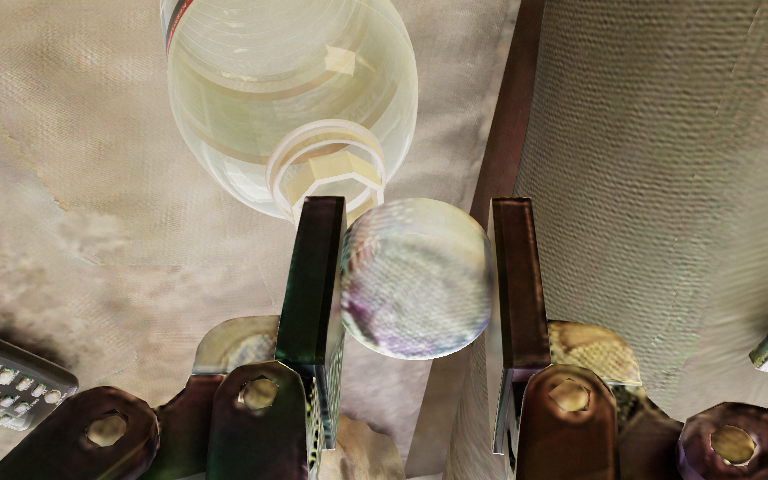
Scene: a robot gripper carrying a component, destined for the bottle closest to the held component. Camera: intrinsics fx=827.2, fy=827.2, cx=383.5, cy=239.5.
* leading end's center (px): (415, 264)
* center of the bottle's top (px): (339, 211)
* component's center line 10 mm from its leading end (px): (414, 300)
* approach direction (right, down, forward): [-0.26, -0.66, 0.70]
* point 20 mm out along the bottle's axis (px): (361, 274)
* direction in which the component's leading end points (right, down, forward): [0.04, -0.57, 0.82]
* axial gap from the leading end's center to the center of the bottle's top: 39.1 mm
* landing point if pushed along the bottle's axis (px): (360, 132)
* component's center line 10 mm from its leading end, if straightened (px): (433, 306)

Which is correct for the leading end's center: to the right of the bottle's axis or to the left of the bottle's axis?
right

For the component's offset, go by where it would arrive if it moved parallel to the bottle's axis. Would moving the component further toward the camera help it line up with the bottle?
No

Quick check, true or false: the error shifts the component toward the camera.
True

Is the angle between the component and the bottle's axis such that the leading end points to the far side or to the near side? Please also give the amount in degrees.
13° to the far side

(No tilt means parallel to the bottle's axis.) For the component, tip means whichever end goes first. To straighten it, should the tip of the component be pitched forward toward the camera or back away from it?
The tip should be pitched forward toward the camera.
